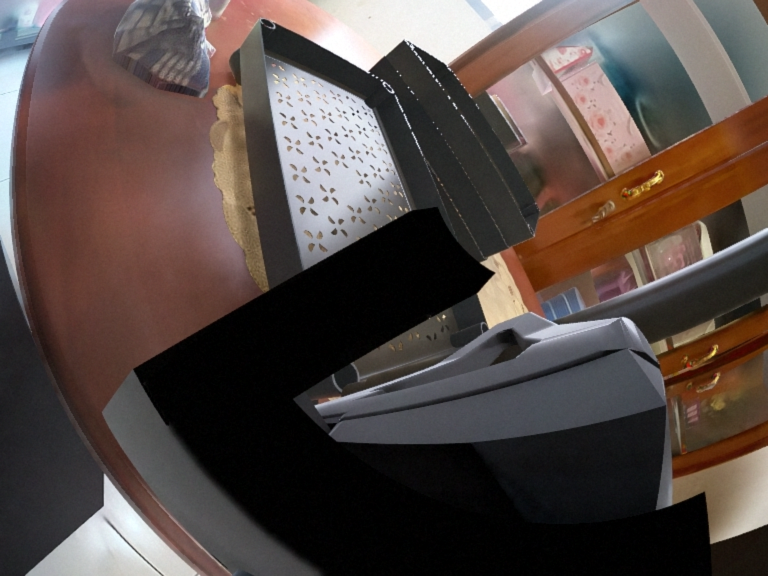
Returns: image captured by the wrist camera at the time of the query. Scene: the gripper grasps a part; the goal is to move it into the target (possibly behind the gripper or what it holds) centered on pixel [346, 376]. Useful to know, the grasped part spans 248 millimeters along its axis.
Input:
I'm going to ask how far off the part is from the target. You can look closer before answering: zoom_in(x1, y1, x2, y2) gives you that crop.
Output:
zoom_in(290, 340, 420, 470)
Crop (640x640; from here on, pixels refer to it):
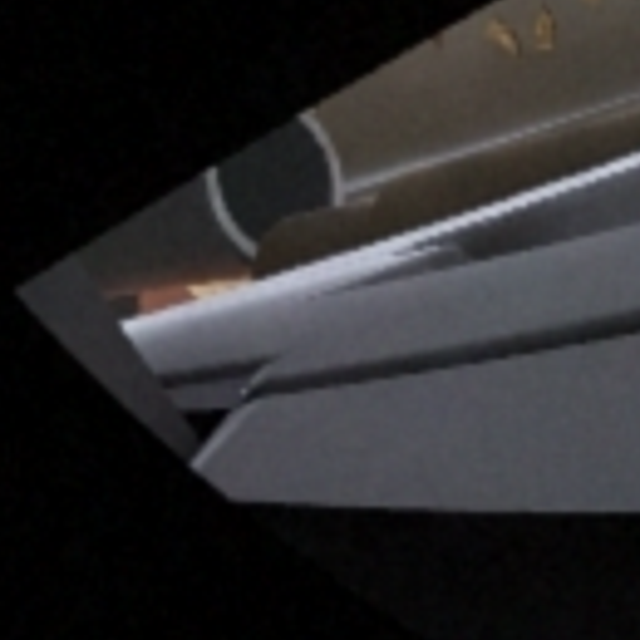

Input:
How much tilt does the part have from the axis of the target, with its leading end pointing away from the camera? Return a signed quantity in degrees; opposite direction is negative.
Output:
0

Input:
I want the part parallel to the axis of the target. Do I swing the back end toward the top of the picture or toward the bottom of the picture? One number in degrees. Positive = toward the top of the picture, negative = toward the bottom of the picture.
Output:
1

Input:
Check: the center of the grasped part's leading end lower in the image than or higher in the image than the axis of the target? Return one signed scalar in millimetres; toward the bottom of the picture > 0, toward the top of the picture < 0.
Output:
10.6

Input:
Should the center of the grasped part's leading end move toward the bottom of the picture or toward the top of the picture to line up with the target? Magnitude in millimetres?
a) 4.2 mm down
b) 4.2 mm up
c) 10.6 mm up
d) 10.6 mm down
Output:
c
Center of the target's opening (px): (276, 179)
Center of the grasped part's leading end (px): (303, 285)
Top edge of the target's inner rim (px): (259, 109)
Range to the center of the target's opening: 16.0 cm
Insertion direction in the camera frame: [-0.71, 0.36, 0.60]
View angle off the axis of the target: 41°
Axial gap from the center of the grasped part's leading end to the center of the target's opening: 1.3 mm
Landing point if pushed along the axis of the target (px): (294, 286)
